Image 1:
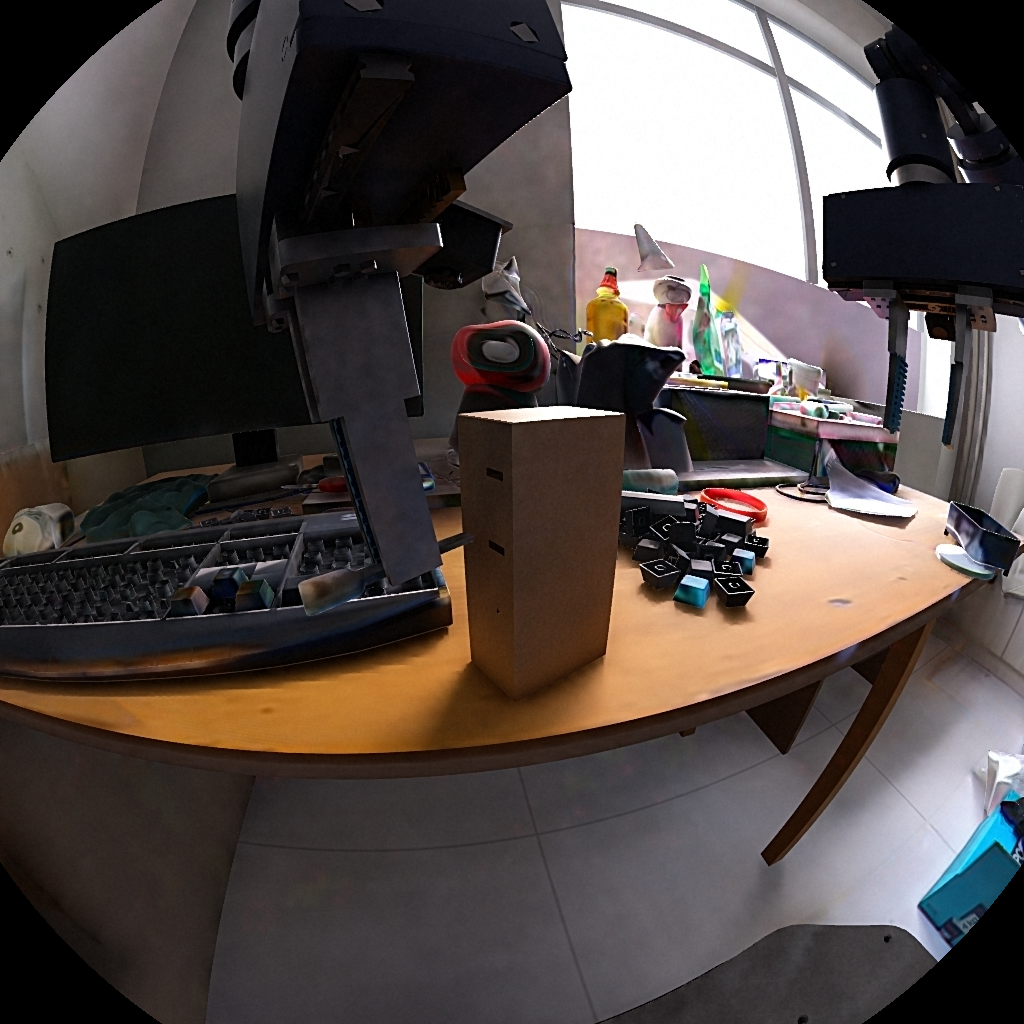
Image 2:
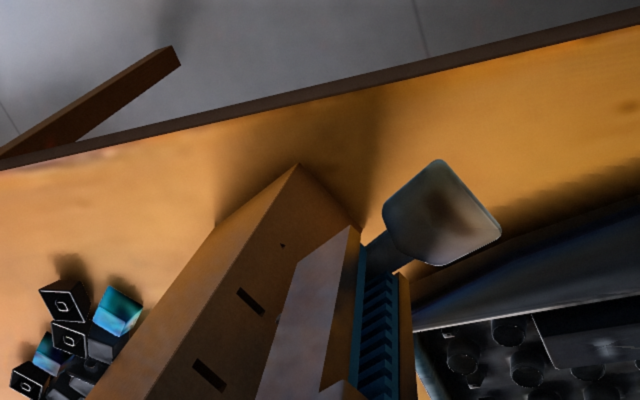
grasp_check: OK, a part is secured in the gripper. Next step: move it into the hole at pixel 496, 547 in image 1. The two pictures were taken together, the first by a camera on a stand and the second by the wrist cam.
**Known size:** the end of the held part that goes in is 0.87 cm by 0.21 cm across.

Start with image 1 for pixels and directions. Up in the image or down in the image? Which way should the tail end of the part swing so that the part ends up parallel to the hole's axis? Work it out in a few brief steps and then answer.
Leading end at (471, 535)
50 mm back along its center line: (330, 588)
If it were straight, that would be at (326, 572)
The difference has a component of 16.3 px down in the image
At about 3.4 px/mm, that's 16.3 / 3.4 = 4.8 mm
Its tail end leans asin(4.8 / 50) = 6° that way, so its leading end points up in the image
=> up
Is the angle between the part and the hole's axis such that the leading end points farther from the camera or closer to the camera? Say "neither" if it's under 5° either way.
neither
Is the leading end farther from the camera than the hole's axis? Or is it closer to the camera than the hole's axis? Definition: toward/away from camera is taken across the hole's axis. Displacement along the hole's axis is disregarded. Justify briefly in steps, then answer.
Image 1: leading end at (471, 535), hole at (496, 547)
Image 2: leading end at (282, 326), hole at (251, 302)
Let g be the gap along the axis, d the offset away from image 1's camera, and s the offset downward in image 1
s ≈ -6.1 mm
In image 1 it looks 6.8 mm out along the axis: 0.87 g + 0.49 d + 0.01 s = 6.8
In image 2 it looks 9.2 mm across the axis (down is positive): 0.68 d - 0.74 s = 9.2
Solving: g = 4.0 mm, d = 6.9 mm
=> farther
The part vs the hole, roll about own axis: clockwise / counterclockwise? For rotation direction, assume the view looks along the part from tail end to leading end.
counterclockwise
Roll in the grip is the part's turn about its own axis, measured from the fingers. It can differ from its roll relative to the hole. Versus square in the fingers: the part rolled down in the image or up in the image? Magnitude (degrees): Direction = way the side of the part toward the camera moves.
1° down
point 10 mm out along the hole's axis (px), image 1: (469, 555)
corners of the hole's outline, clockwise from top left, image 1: (488, 539), (504, 548), (504, 556), (488, 546)
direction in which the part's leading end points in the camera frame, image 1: [0.80, -0.29, 0.53]
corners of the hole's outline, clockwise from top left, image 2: (240, 286), (265, 310), (261, 318), (236, 293)
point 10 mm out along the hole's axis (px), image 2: (276, 286)
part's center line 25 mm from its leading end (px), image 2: (353, 278)
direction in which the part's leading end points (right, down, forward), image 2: [-0.69, 0.55, 0.47]
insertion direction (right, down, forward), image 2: [-0.68, 0.48, 0.55]
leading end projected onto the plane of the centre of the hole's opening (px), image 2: (272, 331)
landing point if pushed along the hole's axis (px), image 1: (481, 532)
